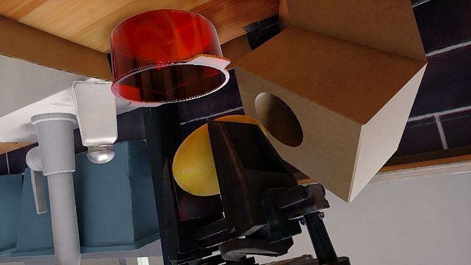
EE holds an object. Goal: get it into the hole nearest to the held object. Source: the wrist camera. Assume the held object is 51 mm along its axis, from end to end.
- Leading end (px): [261, 127]
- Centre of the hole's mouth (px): [277, 120]
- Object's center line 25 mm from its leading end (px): [222, 153]
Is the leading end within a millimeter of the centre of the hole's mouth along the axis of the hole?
No
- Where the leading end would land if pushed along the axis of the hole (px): [274, 117]
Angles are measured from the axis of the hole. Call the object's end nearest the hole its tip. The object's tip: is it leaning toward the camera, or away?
toward
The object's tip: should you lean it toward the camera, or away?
away
